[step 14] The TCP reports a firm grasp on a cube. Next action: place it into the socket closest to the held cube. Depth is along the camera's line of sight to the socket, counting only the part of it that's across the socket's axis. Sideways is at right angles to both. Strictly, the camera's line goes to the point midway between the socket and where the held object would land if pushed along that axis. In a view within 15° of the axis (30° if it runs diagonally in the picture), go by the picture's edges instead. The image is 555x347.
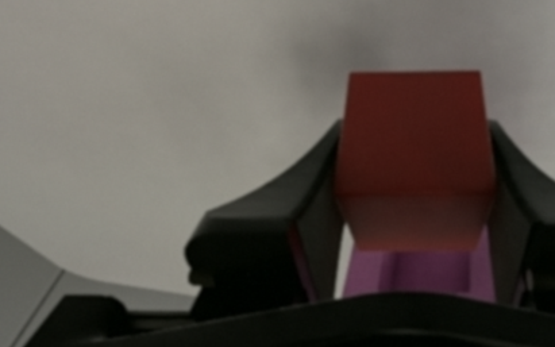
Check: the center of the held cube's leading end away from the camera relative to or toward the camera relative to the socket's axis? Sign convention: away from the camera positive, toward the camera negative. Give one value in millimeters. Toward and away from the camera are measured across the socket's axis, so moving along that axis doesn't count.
-8.3

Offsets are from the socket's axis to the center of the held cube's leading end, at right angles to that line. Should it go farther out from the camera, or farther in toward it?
Farther out from the camera, 8.3 mm.

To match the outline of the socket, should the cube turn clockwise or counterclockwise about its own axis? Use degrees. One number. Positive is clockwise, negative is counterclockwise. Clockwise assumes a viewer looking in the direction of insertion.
5

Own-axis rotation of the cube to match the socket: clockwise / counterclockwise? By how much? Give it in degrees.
clockwise, 5°

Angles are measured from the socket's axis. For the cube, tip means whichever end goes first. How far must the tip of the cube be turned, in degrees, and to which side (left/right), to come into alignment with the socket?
10 degrees, right

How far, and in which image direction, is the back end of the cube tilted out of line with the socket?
10° to the right

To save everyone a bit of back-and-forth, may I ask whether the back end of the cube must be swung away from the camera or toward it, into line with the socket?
Away

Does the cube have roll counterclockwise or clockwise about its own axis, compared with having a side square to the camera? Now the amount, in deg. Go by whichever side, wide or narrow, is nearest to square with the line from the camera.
clockwise, 1°

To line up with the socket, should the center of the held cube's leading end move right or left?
left

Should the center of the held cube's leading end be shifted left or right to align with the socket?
left
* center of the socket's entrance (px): (426, 246)
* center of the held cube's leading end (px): (416, 195)
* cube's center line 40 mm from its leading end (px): (415, 139)
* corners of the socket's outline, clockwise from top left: (390, 207), (471, 204), (469, 293), (376, 291)
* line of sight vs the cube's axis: 27°
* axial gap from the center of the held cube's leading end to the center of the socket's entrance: 55.0 mm
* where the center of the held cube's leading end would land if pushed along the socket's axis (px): (442, 253)
